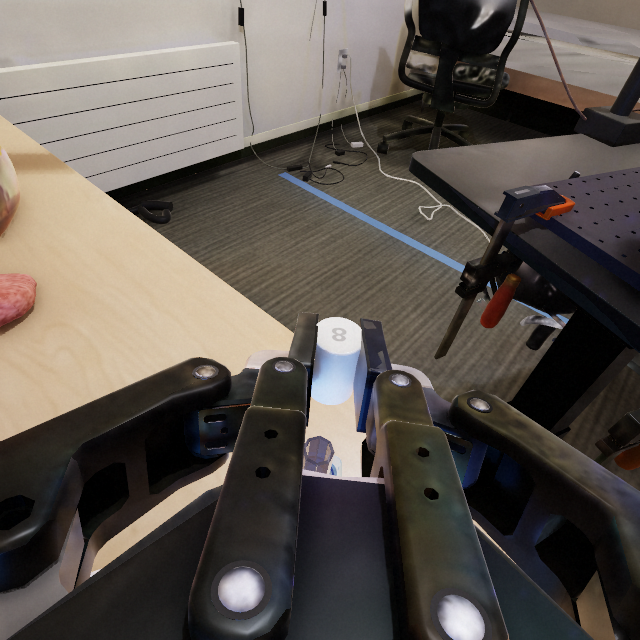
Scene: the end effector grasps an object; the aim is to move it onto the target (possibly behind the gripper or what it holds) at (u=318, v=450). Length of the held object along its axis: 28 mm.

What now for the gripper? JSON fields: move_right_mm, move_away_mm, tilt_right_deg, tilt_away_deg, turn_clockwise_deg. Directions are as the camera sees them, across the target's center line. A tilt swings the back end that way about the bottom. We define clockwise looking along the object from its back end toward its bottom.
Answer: {"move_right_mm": 0.3, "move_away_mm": -9.3, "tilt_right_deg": 0, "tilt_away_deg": -1, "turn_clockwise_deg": 0}
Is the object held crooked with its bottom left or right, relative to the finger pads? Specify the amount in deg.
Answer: 0 degrees
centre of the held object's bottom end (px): [329, 385]
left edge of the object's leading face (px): [306, 380]
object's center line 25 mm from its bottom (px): [338, 339]
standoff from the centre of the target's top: 33 mm
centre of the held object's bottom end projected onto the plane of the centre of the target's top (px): [321, 430]
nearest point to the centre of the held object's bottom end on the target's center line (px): [326, 406]
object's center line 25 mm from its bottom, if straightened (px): [337, 340]
